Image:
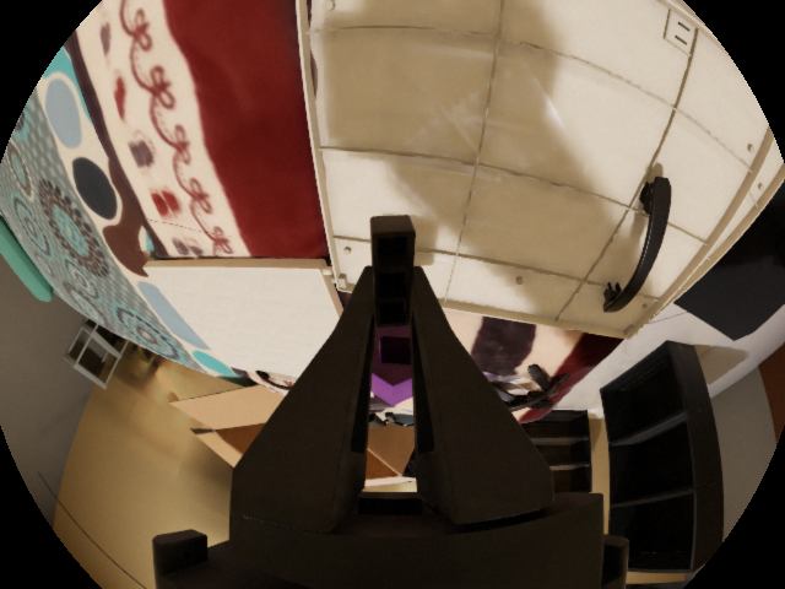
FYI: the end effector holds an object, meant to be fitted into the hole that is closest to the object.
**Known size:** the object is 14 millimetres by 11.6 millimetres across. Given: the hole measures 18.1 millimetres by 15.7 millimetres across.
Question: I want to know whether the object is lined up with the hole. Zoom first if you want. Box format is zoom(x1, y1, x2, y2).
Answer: zoom(240, 150, 490, 400)
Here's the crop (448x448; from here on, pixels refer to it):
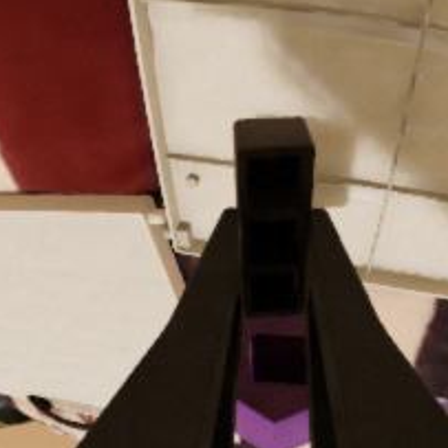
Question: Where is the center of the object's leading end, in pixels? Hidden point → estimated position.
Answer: [271, 299]
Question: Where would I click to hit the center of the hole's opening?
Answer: [279, 358]
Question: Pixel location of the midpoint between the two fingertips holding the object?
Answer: [274, 226]
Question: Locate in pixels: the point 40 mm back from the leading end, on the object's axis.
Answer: [272, 148]
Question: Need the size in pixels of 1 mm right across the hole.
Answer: 3.5
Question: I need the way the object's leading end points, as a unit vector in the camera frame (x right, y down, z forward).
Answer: [-0.01, 0.74, 0.68]
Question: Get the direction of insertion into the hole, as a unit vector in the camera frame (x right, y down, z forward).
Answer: [0.00, 0.63, 0.77]
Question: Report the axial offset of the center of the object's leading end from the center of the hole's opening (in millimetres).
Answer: 33.2 mm
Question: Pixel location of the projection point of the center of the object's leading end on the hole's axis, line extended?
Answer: [281, 291]
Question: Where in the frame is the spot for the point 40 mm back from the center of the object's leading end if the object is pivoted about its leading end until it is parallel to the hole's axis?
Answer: [270, 166]
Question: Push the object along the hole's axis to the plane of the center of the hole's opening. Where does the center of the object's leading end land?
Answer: [271, 364]
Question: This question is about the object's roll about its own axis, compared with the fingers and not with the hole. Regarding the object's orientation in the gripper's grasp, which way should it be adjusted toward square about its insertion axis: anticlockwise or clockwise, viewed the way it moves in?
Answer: Clockwise
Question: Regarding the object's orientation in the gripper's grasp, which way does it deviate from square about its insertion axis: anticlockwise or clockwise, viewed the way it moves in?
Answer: Anticlockwise
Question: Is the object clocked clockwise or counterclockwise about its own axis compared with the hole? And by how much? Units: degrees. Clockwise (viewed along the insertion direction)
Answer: counterclockwise, 11 deg
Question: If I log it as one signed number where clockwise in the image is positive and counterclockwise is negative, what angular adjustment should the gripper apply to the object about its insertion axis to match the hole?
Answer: 11°
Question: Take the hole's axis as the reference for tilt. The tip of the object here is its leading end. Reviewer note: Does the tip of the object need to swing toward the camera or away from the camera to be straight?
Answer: The tip needs to swing 8° away from the camera.
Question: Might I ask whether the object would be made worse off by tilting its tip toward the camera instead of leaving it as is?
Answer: Yes
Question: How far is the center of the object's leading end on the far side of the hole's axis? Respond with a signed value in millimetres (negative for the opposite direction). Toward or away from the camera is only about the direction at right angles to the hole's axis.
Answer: -2.2
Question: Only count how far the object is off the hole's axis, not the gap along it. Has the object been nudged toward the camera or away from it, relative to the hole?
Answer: Toward it
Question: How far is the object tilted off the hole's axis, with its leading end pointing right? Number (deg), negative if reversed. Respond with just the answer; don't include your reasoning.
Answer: 0
